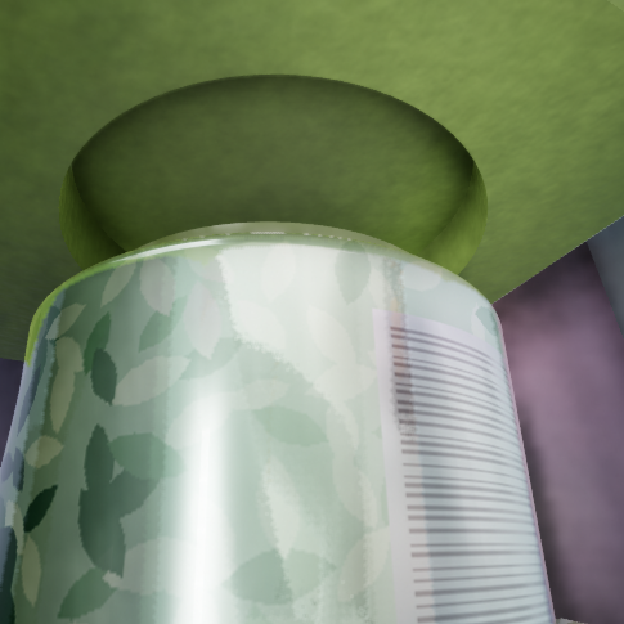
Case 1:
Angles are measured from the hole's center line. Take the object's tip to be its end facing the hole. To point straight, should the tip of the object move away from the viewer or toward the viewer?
away

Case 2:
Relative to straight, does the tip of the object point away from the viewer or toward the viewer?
toward

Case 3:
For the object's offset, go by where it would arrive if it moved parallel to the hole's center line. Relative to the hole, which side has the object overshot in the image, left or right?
Left

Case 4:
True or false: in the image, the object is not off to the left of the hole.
False
